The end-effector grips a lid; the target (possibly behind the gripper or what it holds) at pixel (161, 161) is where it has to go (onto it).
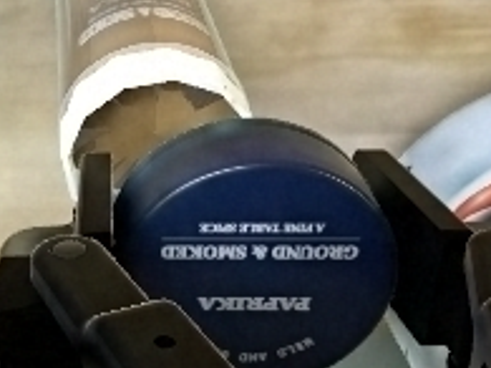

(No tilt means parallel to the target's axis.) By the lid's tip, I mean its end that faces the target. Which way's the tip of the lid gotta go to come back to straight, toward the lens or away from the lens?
Toward
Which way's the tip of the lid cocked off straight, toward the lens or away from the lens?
Away
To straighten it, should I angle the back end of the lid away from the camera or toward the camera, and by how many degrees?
Away from the camera, 7 degrees
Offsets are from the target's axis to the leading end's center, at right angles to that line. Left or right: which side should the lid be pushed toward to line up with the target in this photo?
left
